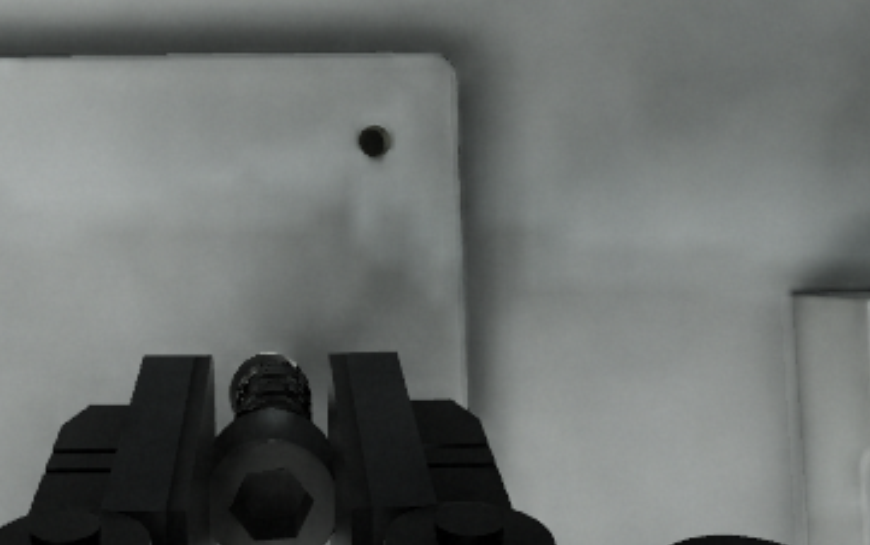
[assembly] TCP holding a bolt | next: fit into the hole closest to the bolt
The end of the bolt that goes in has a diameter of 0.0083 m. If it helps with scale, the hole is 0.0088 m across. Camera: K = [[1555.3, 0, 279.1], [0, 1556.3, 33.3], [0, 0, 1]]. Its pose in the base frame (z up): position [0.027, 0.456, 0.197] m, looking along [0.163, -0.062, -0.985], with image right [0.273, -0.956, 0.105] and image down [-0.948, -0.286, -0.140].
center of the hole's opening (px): [268, 393]
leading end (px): [274, 395]
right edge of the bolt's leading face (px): [311, 396]
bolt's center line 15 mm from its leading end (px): [272, 448]
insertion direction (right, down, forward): [-0.11, 0.14, 0.98]
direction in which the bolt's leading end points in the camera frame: [0.01, -0.13, 0.99]
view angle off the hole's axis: 7°
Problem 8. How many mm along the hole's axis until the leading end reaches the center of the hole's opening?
Can't tell exactly when looking along the axis: roughly 2 to 21 mm. A side view would settle it.
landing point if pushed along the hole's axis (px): [268, 389]
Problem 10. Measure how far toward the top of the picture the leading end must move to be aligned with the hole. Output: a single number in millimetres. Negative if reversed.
0
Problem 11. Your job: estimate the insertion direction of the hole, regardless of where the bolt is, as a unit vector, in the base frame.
[0.00, 0.00, -1.00]
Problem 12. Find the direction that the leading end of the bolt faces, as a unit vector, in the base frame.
[0.29, -0.03, -0.96]
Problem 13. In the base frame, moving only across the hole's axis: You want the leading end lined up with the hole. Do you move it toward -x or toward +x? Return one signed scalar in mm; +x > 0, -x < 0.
0
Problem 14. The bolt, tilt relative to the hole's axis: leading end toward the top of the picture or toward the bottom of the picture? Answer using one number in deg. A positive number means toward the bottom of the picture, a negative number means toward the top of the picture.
-16
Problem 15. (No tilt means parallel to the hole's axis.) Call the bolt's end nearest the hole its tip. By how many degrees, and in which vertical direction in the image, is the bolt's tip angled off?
16° up
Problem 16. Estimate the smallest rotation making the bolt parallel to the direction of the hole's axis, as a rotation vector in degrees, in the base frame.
[2, 17, 0]
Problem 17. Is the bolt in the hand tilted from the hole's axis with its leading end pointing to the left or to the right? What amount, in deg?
6° right
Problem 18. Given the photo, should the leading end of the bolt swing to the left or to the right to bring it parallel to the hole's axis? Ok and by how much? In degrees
6° left
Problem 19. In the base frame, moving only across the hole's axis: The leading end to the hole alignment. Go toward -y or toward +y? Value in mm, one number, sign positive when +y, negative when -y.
0
